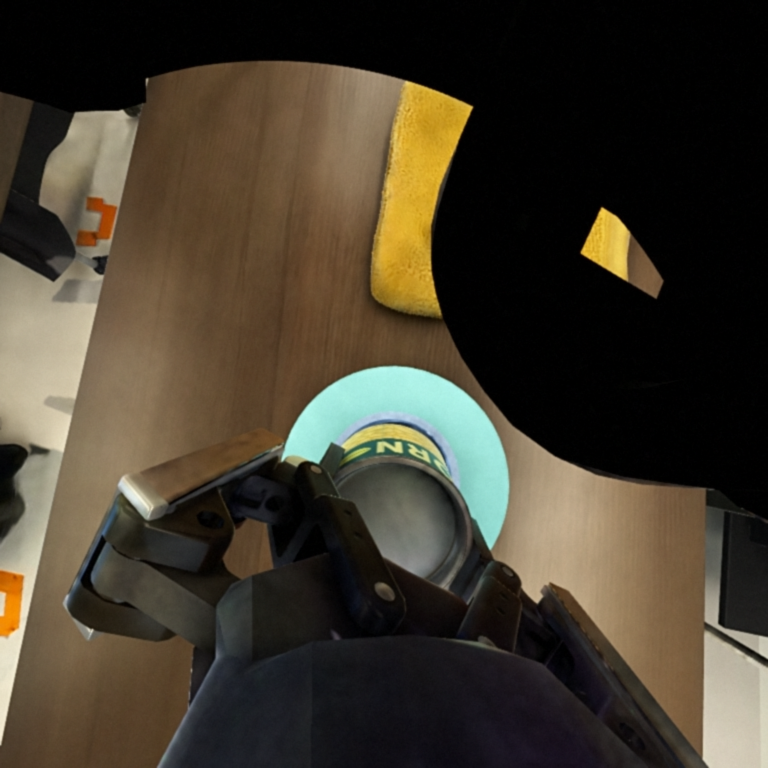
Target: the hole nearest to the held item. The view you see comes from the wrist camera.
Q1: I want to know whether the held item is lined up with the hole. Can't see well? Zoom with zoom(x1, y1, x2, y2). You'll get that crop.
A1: zoom(270, 340, 520, 590)
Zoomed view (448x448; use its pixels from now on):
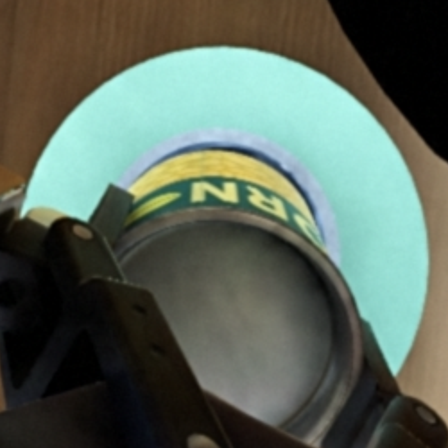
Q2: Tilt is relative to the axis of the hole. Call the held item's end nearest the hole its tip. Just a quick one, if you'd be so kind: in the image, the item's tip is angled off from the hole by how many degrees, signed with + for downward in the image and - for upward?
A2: -16°
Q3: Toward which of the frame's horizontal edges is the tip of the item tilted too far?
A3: Toward the top edge
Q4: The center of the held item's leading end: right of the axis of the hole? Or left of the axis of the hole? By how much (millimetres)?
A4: 0.5 mm left
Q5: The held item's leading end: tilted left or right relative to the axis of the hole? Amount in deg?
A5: 5° left
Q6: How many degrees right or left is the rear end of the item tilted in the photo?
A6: 5° right.
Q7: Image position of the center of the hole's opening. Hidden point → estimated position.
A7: (216, 249)
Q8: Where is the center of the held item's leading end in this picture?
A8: (212, 253)
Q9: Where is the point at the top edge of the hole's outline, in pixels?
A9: (216, 141)
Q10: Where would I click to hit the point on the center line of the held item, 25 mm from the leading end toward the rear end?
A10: (212, 290)
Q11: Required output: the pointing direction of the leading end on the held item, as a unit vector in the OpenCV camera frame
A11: [0.01, -0.14, 0.99]
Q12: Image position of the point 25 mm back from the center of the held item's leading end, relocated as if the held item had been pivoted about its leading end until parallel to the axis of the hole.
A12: (204, 263)
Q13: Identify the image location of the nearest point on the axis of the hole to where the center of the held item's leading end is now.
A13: (213, 253)
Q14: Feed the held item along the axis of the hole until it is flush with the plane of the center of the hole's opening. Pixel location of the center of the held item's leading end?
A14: (214, 250)
